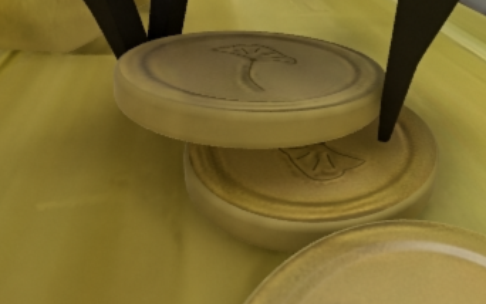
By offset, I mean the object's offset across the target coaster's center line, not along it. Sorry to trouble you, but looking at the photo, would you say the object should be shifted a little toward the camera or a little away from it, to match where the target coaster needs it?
toward
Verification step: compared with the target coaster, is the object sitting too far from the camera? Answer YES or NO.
YES
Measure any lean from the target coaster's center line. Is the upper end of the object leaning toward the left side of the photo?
No
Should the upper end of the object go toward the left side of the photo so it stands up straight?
Yes
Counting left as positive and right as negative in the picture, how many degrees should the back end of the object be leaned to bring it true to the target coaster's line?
3°
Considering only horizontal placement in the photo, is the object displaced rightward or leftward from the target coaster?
It's displaced leftward.
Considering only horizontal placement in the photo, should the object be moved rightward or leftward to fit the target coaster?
It should be moved rightward.
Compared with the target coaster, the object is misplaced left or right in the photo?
Left
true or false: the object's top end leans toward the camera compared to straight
false
